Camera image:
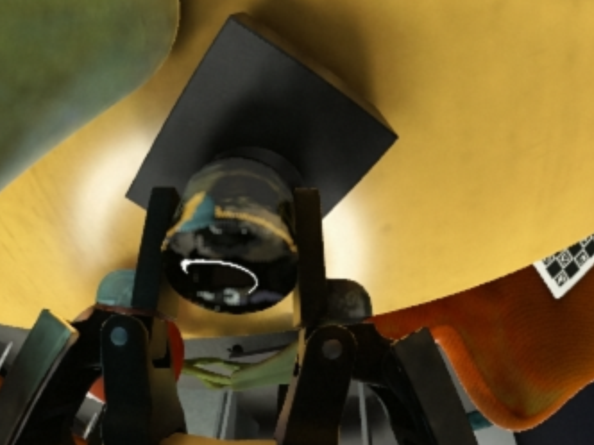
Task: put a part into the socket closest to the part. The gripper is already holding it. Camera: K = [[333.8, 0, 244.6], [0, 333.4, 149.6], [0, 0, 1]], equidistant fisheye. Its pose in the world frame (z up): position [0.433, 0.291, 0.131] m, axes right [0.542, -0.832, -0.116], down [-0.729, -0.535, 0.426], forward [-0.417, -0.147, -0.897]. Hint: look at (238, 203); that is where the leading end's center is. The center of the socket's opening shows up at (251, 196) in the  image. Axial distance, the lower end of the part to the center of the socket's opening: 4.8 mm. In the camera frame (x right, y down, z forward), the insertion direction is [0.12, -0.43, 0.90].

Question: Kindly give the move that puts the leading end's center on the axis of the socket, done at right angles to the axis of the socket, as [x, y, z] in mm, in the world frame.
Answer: [2.1, -3.2, 0.0]

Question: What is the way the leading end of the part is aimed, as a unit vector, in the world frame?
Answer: [-0.03, 0.06, -1.00]

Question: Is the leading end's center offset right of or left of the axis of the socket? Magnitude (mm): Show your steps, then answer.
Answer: Leading end at (238, 203), socket at (251, 196)
Gap along the axis ≈ 4.8 mm
Pushed straight in, it lands at (240, 195)
Its miss has a component of 10.6 px left
Scale that way ≈ 2.85 px/mm
Offset = 10.6 / 2.85 = 3.7 mm
So: 3.7 mm left

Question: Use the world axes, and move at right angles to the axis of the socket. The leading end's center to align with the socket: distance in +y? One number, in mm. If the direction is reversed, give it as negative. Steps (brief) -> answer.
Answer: Move right ≈ 3.7 mm, along [0.39, -0.92, 0.00]
Move away from the camera ≈ -0.6 mm, along [-0.92, -0.39, 0.00]
y: 3.7 × -0.92 + -0.6 × -0.39 = -3.2 mm
So: -3.2

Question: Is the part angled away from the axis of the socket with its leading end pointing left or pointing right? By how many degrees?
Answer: 4° left

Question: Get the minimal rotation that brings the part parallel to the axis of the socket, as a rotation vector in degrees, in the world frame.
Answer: [-4, -2, 0]

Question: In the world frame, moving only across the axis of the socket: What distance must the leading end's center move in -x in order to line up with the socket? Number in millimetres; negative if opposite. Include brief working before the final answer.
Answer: Move right ≈ 3.7 mm, along [0.39, -0.92, 0.00]
Move away from the camera ≈ -0.6 mm, along [-0.92, -0.39, 0.00]
x: 3.7 × 0.39 + -0.6 × -0.92 = 2.0 mm
So: -2.0

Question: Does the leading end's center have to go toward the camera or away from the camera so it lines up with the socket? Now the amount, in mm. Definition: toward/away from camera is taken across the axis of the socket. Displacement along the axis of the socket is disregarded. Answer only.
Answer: 0.6 mm toward

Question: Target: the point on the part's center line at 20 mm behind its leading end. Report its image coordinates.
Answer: (234, 242)

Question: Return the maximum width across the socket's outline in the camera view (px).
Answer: 109

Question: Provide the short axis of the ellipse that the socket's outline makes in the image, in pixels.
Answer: 90

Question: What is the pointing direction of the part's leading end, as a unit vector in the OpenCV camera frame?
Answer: [0.05, -0.44, 0.90]

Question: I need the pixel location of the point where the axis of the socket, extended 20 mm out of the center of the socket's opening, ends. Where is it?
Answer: (244, 232)

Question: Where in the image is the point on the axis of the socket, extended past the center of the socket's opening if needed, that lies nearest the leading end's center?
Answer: (249, 203)
